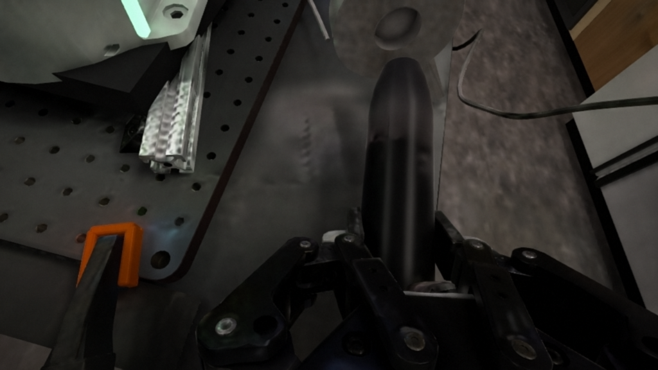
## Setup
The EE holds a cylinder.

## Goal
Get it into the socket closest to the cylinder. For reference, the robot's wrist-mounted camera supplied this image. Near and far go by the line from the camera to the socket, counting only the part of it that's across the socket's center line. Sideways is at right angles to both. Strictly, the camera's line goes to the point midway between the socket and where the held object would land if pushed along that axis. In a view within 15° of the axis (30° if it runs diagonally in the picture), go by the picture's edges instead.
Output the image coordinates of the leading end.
[401, 69]
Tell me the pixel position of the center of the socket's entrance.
[397, 30]
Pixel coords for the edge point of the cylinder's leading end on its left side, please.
[382, 73]
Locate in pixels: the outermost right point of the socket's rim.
[421, 18]
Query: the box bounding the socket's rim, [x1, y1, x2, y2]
[373, 6, 421, 50]
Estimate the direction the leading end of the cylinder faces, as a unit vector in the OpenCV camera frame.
[0.11, -0.94, 0.31]
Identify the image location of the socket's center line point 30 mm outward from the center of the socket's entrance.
[408, 62]
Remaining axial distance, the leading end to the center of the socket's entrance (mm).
24 mm
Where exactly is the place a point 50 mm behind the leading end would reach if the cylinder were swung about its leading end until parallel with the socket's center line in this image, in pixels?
[421, 132]
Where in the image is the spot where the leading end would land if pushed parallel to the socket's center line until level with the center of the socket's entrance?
[393, 43]
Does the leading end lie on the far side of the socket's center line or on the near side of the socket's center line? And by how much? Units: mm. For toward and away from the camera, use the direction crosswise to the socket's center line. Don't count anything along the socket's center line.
far side, 9 mm
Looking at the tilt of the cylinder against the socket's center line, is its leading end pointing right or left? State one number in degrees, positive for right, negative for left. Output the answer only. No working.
+15
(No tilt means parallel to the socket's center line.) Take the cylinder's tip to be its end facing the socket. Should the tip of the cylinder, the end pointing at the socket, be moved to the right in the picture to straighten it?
No
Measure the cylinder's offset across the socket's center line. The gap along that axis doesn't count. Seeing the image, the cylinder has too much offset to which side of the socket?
The left
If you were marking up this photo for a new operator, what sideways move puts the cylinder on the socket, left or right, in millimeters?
Right, 5 mm
